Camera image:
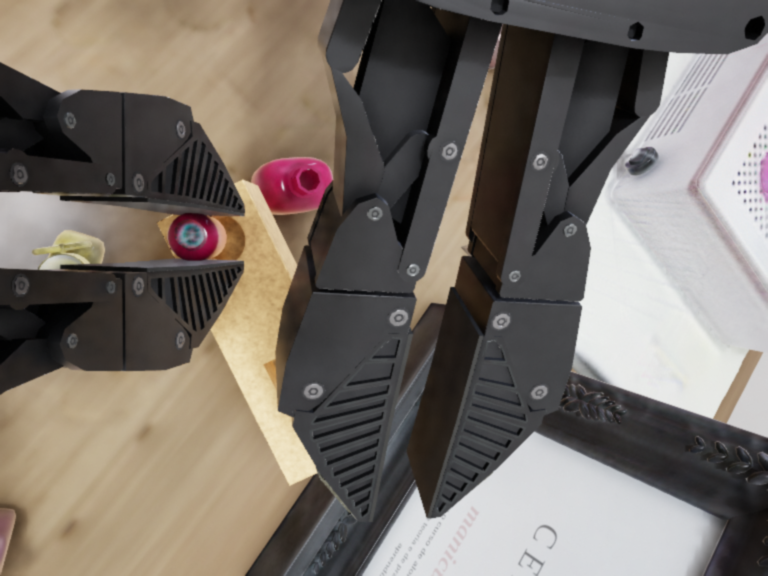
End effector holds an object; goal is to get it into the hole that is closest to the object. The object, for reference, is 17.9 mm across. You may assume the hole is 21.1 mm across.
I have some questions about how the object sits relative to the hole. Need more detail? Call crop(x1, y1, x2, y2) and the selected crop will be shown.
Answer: crop(100, 160, 260, 320)
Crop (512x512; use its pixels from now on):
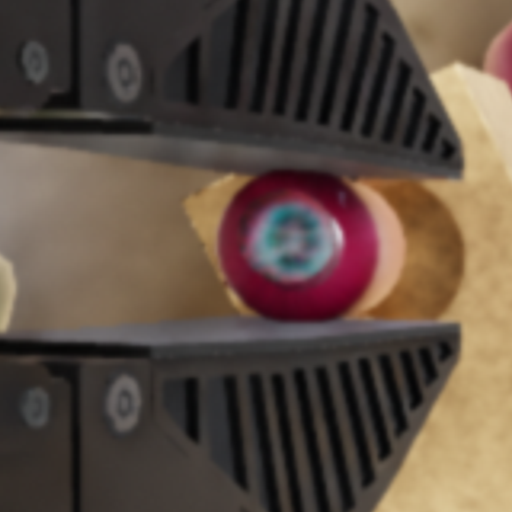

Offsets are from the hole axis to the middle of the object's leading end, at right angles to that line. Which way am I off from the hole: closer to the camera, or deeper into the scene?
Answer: Deeper into the scene.

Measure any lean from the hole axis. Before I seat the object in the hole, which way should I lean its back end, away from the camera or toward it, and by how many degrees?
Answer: Away from the camera, by 13.2 degrees.

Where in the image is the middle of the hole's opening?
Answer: [385, 256]

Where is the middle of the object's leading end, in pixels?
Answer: [333, 247]

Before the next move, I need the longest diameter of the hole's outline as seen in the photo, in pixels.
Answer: 163

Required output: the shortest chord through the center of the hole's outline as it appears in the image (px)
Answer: 158

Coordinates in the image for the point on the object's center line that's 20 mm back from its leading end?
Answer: [313, 246]

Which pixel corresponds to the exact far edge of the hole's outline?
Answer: [305, 254]

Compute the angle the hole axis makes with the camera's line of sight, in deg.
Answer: 18.1

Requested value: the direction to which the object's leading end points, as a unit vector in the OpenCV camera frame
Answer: [-0.20, -0.08, 0.98]

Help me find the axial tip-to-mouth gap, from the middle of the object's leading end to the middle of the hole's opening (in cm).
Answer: 0.54

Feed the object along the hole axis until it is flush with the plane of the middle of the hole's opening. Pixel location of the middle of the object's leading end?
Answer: [347, 248]

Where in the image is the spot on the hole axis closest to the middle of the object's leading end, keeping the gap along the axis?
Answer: [371, 256]

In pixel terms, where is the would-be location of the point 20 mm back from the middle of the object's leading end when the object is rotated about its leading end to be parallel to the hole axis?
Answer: [273, 245]
